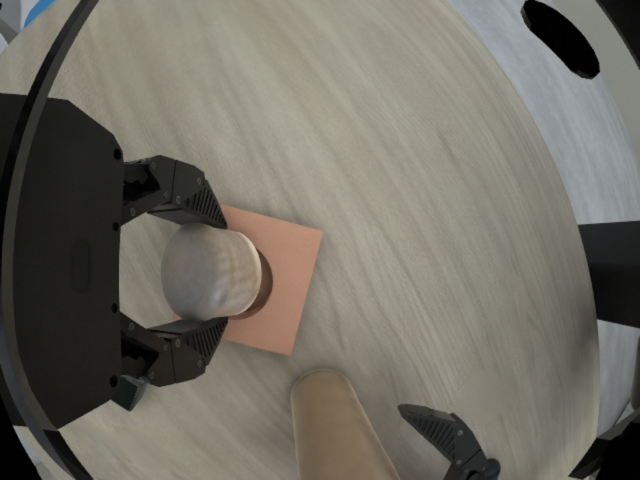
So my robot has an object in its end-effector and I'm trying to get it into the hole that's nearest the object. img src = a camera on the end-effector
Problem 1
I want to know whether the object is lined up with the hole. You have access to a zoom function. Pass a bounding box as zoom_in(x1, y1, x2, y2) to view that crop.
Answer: zoom_in(150, 180, 330, 360)
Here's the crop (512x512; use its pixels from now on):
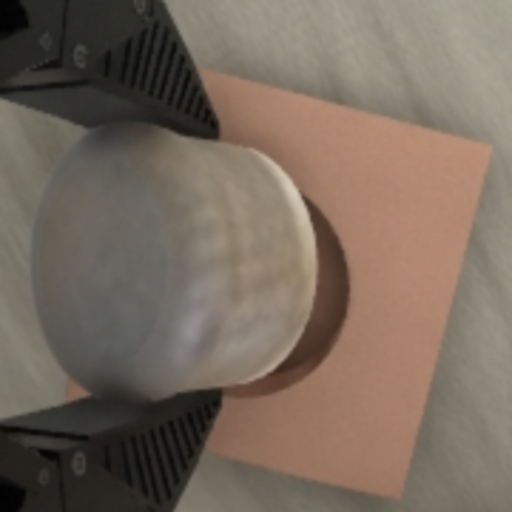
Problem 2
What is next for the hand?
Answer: Swing the object's tail end 31° right and 5° toward the bottom of the picture, pivoting on its leading end. Shift the object 8 mm toward the bottom of the picture. Then guide it straight in.
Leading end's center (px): (223, 264)
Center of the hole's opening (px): (235, 286)
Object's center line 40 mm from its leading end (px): (109, 262)
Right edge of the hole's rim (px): (349, 286)
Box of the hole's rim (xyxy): [126, 170, 349, 397]
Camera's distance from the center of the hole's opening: 23.5 cm
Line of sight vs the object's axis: 42°
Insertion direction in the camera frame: [-0.13, 0.01, 0.99]
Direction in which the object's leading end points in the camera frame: [0.40, 0.10, 0.91]
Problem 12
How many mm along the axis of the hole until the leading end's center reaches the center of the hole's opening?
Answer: Unclear from nearly end-on: roughly 11 to 35 mm. A look from the side would settle it.
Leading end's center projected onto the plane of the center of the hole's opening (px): (234, 258)
